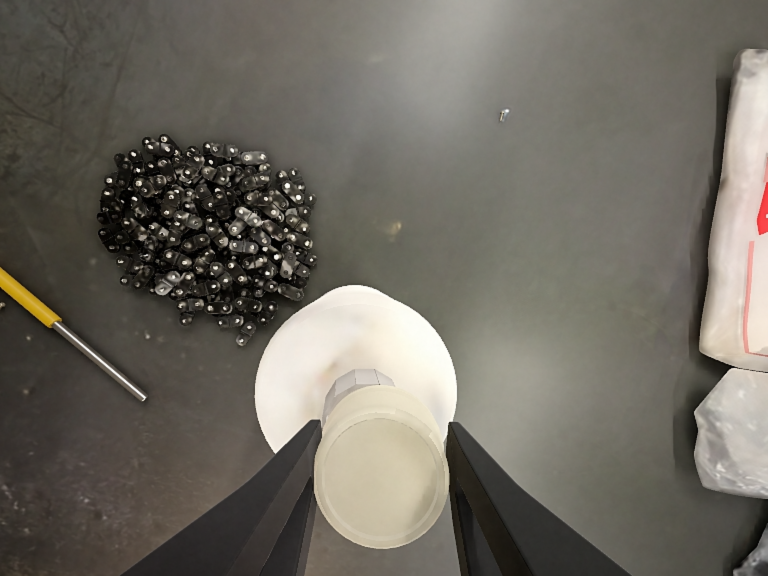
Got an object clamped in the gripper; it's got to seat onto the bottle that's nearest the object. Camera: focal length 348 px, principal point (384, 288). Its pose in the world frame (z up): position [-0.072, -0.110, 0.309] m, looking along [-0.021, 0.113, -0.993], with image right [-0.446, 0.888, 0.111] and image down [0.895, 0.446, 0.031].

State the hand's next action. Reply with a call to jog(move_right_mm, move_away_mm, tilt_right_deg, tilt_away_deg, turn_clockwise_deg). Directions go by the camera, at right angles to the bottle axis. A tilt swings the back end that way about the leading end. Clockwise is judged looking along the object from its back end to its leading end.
jog(-4.2, -3.2, 6, 8, 0)

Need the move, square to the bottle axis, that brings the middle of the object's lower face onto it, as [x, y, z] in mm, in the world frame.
[0.0, -5.3, 0.0]

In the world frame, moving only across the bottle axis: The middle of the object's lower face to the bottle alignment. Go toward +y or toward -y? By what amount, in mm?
-y, 5.3 mm
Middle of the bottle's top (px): (366, 427)
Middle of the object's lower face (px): (382, 444)
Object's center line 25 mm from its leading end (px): (380, 478)
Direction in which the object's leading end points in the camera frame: [0.01, 0.09, 1.00]

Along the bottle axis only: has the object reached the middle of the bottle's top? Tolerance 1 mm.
No
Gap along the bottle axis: 8.3 mm
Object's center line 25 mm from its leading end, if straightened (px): (391, 489)
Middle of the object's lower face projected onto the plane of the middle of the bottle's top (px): (379, 433)
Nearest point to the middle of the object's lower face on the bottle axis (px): (368, 438)
